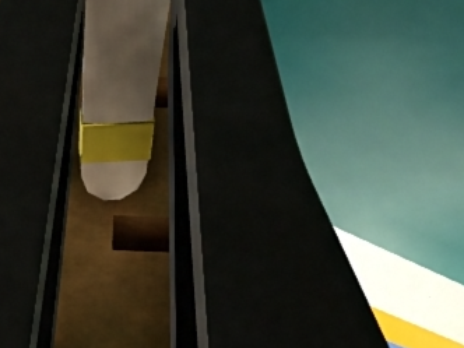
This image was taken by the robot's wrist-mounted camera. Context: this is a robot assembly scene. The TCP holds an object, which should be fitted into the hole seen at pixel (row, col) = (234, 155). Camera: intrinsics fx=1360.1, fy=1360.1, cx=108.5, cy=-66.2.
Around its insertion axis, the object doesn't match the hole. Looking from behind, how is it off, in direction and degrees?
Counter-clockwise by 6°
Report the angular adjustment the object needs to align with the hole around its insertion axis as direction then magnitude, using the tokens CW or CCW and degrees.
CW 6
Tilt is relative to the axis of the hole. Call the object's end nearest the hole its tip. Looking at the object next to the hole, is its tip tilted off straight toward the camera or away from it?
Its tip is tilted off toward the camera.
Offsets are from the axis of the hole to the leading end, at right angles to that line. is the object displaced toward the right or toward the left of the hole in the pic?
toward the left
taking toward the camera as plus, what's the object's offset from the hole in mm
-4.6 mm
